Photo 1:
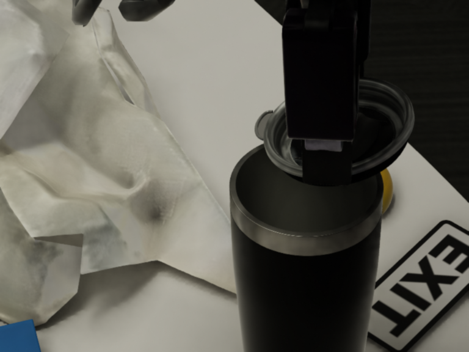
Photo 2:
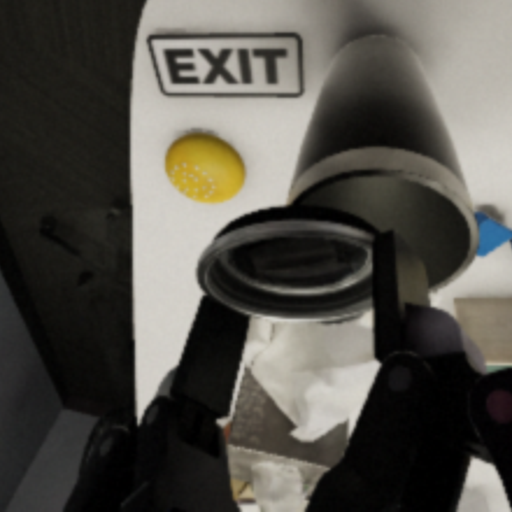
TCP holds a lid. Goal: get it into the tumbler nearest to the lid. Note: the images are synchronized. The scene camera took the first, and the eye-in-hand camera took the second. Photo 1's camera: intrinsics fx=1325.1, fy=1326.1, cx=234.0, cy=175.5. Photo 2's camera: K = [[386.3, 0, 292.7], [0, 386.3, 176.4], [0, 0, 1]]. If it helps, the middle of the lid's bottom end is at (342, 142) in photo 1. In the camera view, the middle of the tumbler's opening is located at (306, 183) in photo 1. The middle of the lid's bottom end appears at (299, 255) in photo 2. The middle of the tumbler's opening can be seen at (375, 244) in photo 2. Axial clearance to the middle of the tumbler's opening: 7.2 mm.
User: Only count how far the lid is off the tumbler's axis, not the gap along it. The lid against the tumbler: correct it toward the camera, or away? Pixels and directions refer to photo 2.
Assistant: toward the camera
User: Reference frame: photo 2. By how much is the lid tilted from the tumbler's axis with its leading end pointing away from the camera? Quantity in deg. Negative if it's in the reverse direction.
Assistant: -10
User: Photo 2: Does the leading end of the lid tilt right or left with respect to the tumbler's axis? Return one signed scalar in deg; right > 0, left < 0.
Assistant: -8
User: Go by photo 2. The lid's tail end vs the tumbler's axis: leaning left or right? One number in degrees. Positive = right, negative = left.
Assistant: +8
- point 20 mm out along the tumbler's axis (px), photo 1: (306, 150)
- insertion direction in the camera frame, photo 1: [0.02, 0.75, 0.66]
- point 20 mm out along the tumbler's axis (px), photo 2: (375, 291)
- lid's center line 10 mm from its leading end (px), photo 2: (299, 280)
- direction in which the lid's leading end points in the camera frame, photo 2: [0.01, -0.76, 0.65]
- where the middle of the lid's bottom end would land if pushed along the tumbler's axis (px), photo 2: (302, 240)
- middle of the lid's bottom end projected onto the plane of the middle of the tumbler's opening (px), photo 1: (341, 153)
